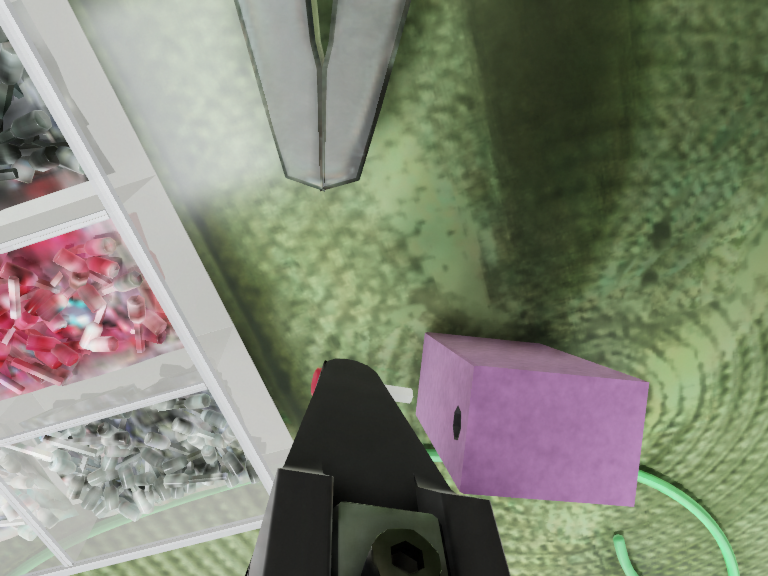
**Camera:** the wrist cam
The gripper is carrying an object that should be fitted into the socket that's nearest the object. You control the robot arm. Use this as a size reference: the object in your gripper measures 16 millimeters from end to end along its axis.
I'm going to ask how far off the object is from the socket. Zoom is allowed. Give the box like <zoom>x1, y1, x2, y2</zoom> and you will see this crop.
<zoom>290, 300, 500, 510</zoom>
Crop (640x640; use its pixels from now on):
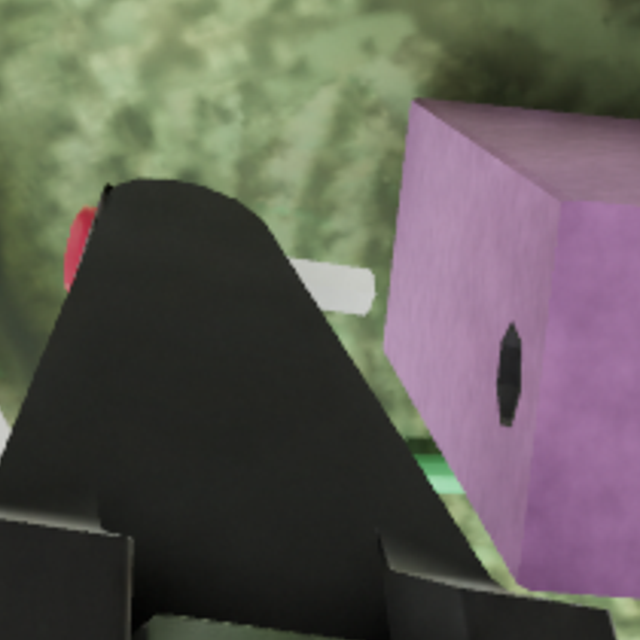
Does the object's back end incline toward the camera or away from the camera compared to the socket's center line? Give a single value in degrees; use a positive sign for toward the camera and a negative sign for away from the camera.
12
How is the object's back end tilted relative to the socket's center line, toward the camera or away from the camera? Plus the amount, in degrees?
Toward, 12°
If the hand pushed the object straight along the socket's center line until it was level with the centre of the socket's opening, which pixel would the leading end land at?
[523, 308]
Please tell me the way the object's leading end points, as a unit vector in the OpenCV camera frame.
[0.94, 0.19, 0.28]
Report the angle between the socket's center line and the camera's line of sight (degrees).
76°
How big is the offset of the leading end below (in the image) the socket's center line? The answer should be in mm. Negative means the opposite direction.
-3.4
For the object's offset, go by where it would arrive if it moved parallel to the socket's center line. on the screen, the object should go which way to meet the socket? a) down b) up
a
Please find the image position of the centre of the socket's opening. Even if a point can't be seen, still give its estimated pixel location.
[509, 375]
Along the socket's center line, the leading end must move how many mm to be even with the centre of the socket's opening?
8.1 mm
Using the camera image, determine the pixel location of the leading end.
[368, 294]
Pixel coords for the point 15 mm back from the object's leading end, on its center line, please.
[82, 253]
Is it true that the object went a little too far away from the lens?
No
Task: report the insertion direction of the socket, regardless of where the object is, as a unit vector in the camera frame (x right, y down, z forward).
[0.99, 0.11, 0.09]
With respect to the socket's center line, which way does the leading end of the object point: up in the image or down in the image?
Down
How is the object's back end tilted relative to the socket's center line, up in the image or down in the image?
Up
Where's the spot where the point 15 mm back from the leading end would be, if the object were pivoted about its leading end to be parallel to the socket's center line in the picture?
[74, 267]
